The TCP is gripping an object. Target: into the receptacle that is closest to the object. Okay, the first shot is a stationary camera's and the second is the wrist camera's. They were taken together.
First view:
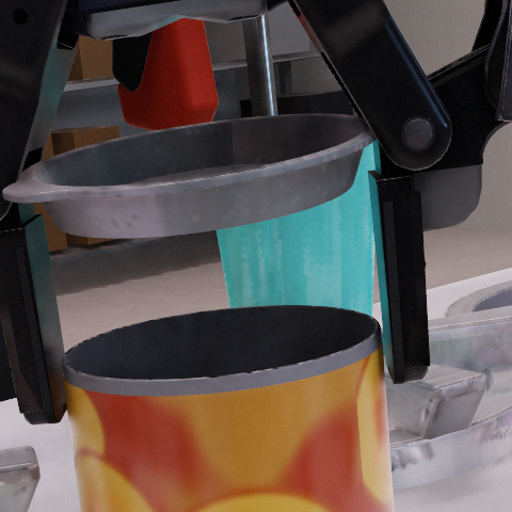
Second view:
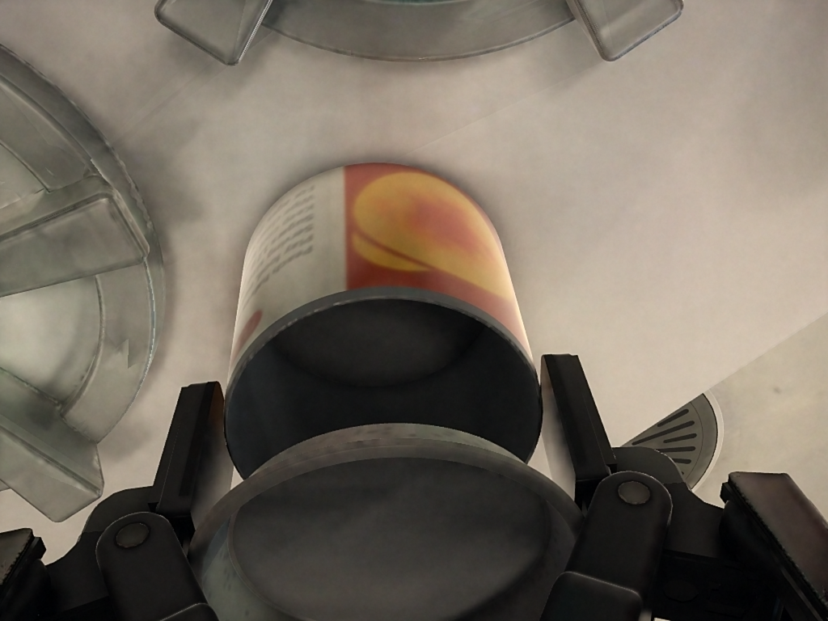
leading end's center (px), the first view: (203, 200)
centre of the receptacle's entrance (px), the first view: (219, 339)
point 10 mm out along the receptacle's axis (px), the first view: (214, 287)
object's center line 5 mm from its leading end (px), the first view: (199, 172)
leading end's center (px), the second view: (390, 537)
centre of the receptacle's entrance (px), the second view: (385, 429)
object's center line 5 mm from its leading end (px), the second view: (391, 562)
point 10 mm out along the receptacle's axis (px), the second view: (387, 465)
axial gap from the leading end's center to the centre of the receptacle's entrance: 26 mm
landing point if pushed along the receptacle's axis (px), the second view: (384, 434)
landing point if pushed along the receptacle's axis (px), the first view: (217, 340)

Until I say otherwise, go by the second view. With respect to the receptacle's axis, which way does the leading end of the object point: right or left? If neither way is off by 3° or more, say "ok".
ok

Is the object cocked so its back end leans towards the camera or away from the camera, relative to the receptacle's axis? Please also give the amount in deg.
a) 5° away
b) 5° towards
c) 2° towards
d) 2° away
a

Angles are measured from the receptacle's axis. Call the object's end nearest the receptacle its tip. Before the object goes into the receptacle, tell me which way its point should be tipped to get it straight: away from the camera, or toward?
Away

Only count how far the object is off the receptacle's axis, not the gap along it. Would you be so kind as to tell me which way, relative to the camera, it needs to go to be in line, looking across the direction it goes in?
Toward the camera

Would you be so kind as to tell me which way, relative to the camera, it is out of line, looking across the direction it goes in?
Away from the camera

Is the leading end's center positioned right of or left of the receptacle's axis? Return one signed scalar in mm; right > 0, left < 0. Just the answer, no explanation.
0

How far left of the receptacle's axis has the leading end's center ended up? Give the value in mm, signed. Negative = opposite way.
0

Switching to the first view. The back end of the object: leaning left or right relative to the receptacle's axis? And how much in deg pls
left, 2°

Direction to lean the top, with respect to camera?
Away from the camera.

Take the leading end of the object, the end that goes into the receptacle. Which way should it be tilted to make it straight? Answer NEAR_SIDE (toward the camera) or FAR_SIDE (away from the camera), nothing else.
NEAR_SIDE
